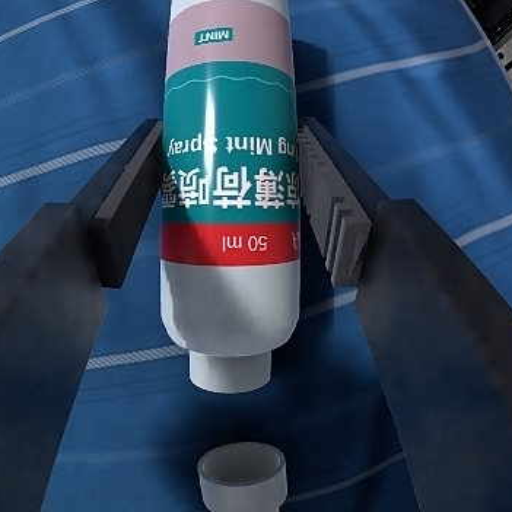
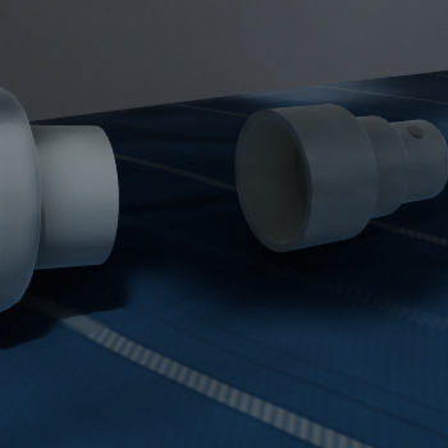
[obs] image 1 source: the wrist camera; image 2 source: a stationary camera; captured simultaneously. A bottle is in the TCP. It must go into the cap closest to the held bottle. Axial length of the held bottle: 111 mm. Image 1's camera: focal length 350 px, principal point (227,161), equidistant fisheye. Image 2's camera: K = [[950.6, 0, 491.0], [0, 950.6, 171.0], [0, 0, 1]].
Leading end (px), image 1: (230,375)
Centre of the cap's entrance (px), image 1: (241,462)
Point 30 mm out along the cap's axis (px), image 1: (230,372)
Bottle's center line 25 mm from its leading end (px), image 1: (230,284)
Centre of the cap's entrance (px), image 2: (271,181)
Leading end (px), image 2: (96,195)
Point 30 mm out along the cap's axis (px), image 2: (95,206)
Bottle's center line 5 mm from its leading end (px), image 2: (60,196)
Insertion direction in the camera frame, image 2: [0.71, -0.12, 0.69]
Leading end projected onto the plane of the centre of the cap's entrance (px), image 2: (272,171)
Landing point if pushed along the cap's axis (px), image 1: (240,465)
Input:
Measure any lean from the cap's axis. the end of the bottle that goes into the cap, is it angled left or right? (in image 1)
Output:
left
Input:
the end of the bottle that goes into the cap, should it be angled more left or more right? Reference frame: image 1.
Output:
right
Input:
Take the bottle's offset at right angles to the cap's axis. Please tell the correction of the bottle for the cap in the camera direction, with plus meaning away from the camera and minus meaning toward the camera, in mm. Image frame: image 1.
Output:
+1.7 mm
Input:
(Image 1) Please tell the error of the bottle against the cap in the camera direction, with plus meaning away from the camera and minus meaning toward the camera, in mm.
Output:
-1.7 mm
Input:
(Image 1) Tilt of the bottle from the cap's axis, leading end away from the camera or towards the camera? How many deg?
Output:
5.1 degrees away
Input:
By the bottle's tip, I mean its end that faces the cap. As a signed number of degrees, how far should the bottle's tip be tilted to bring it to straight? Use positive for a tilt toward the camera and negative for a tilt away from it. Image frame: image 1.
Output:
+5.1°
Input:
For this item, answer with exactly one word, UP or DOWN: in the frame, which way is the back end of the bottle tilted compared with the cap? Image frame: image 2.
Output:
UP
